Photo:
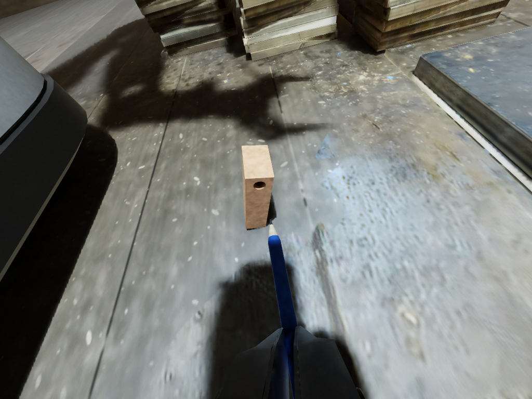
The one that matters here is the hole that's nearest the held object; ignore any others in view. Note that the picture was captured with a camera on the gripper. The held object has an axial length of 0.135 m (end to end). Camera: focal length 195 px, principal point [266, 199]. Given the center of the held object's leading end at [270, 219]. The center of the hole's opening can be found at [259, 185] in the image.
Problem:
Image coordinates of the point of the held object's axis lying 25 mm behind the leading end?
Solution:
[277, 259]
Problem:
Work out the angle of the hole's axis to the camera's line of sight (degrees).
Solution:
52°
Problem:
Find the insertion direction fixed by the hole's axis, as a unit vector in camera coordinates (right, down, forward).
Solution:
[-0.14, -0.82, 0.55]
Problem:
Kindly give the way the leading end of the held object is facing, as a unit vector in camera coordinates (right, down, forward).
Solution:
[-0.15, -0.82, 0.55]
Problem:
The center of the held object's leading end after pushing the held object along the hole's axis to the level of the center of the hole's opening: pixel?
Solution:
[265, 188]
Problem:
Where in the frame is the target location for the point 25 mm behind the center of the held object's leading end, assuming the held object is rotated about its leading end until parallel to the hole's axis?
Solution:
[276, 259]
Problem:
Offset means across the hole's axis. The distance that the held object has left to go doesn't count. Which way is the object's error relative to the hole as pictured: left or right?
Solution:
Right
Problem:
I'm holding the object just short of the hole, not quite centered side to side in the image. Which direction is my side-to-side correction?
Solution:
Leftward.
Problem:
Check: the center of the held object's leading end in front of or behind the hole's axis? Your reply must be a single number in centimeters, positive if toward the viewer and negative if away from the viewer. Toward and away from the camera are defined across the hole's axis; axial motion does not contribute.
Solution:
-0.45
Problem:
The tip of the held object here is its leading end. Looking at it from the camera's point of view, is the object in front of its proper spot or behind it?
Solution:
behind
